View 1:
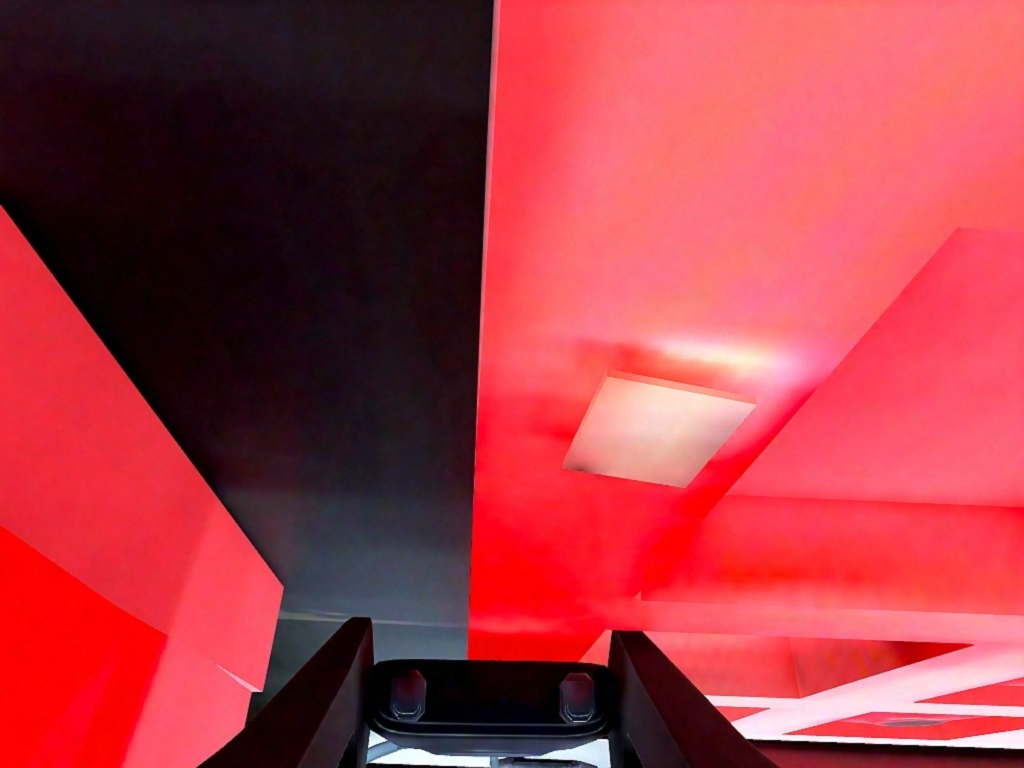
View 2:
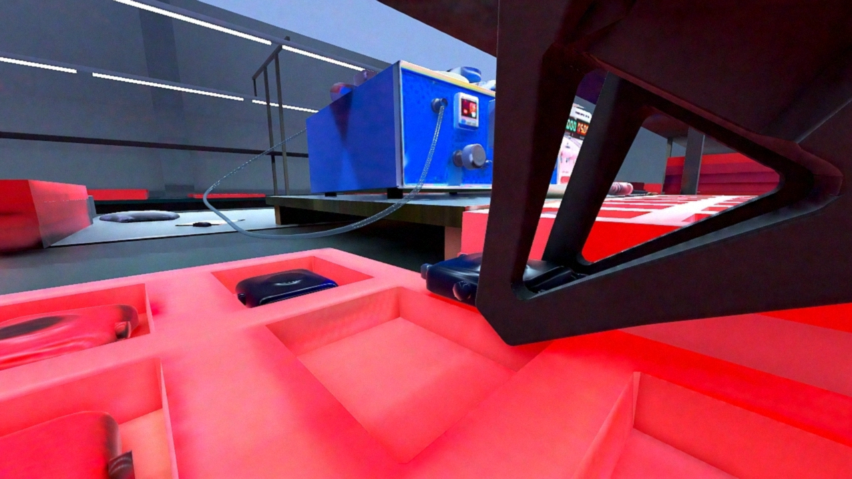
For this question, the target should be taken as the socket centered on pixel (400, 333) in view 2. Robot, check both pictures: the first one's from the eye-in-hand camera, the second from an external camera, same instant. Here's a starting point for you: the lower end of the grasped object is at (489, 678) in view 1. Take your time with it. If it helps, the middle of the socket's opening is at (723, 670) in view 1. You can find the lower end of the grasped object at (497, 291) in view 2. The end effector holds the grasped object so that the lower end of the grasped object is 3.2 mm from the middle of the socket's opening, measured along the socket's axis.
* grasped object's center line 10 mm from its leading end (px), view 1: (487, 751)
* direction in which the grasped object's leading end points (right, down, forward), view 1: [0.01, -0.88, 0.47]
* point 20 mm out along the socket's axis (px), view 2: (399, 258)
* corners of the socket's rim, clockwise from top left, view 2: (263, 325), (400, 285), (556, 342), (401, 470)
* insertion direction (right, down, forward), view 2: [0.01, 0.99, 0.17]
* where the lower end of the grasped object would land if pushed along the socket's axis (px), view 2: (497, 300)
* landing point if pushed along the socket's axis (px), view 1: (490, 656)
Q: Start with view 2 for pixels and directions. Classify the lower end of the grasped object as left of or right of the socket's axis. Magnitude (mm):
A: right, 28 mm
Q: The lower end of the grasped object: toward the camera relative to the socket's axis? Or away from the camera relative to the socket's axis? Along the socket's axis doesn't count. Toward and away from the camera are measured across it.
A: away
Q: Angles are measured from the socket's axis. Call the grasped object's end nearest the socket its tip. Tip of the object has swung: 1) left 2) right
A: 2
